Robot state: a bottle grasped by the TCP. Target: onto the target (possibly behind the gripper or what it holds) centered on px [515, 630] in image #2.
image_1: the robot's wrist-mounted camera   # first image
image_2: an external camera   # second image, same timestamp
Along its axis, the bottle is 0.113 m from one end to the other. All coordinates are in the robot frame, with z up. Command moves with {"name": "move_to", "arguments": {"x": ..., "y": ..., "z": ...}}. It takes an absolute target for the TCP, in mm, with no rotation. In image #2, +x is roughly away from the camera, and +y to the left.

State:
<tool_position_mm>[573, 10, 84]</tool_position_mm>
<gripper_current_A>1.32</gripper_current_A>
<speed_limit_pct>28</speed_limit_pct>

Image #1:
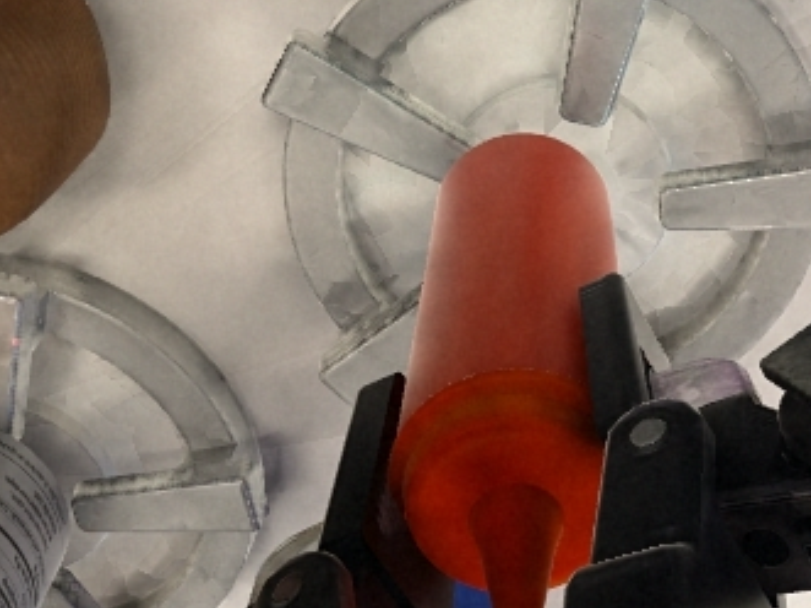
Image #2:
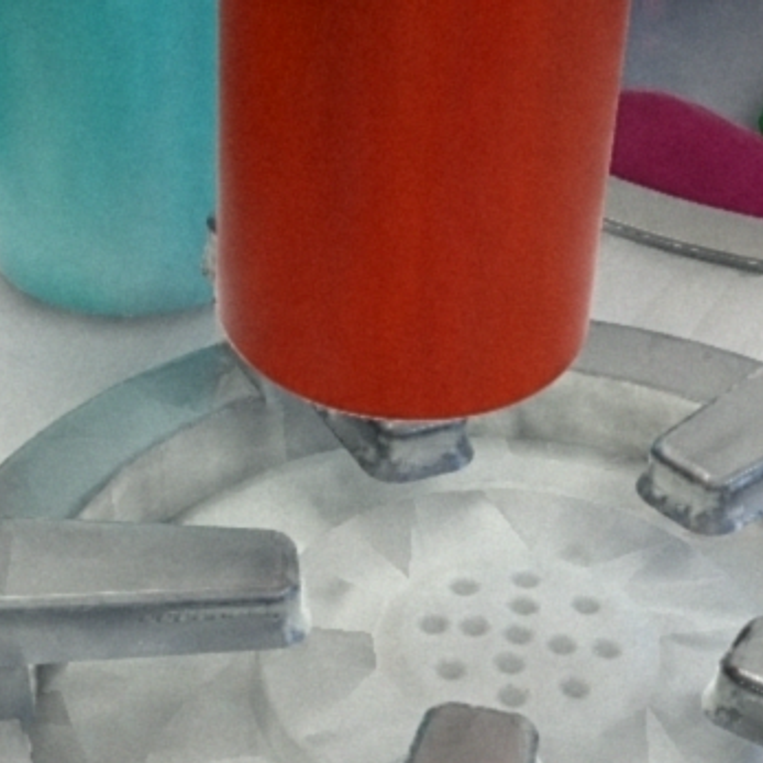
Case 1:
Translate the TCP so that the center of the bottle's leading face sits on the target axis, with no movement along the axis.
{"name": "move_to", "arguments": {"x": 569, "y": -4, "z": 84}}
